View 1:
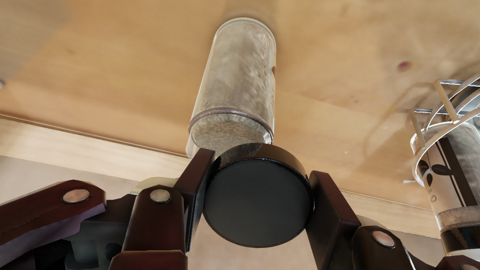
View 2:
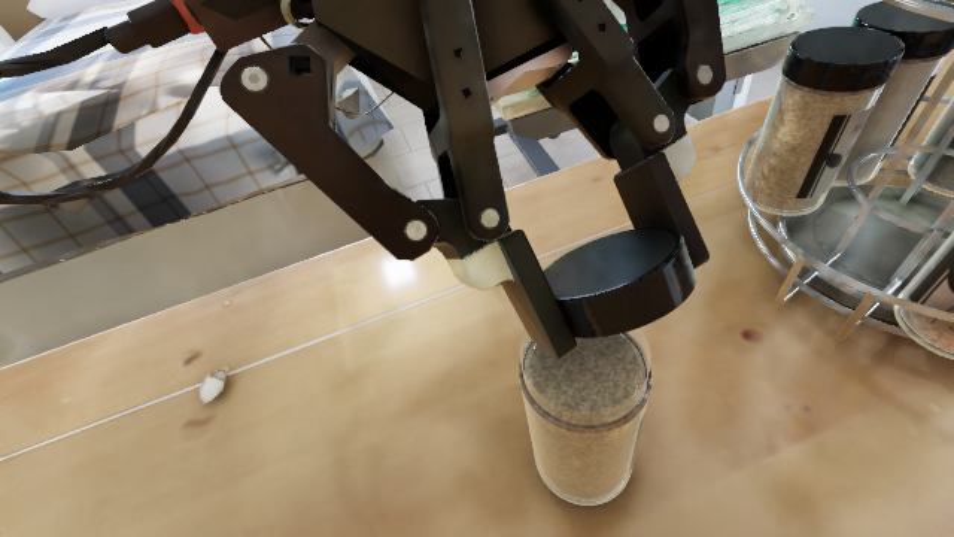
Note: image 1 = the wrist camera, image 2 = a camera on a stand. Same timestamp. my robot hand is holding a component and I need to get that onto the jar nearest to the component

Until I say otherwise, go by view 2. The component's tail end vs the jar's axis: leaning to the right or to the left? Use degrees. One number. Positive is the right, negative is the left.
-22.0
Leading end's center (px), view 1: (256, 188)
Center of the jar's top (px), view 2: (583, 350)
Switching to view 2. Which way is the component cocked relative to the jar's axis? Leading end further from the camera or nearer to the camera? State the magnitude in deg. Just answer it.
Nearer, 23.7°
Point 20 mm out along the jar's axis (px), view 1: (221, 198)
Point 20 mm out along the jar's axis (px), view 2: (583, 311)
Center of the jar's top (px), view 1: (227, 158)
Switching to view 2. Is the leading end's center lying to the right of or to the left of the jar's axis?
Right
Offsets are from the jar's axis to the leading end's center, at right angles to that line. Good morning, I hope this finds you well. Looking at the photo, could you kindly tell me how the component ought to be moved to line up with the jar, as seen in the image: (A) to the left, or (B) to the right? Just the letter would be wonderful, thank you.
A
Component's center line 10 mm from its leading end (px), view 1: (256, 203)
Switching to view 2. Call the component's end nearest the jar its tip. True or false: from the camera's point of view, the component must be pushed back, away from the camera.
False
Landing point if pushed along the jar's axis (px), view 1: (258, 160)
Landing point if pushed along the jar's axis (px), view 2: (614, 323)
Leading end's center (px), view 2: (617, 296)
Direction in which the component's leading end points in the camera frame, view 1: [0.06, -0.40, 0.91]
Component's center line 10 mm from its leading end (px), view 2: (606, 267)
